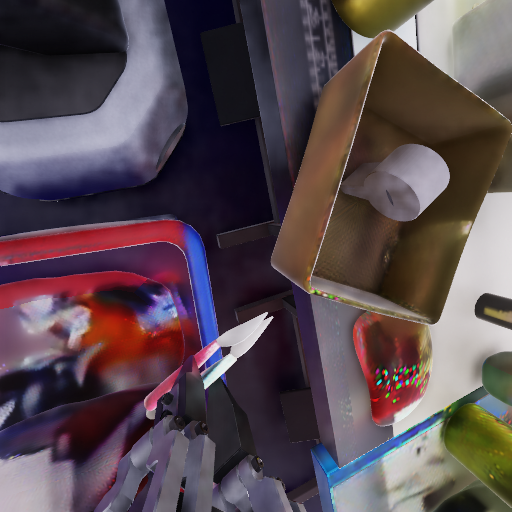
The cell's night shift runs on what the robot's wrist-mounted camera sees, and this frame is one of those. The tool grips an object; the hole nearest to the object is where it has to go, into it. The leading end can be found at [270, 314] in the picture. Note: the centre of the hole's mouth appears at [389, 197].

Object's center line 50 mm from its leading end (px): [210, 364]
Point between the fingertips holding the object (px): [201, 365]
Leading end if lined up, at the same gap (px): [271, 314]
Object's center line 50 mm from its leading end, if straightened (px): [208, 375]
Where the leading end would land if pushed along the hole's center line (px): [386, 200]
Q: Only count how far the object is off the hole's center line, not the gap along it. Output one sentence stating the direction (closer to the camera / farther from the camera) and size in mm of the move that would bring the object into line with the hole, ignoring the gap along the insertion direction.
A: Move it 4.6 mm closer to the camera.
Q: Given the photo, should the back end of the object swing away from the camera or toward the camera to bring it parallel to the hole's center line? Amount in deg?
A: Toward, 15°
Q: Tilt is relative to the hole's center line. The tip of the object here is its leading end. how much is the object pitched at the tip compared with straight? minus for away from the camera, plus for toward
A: +15°
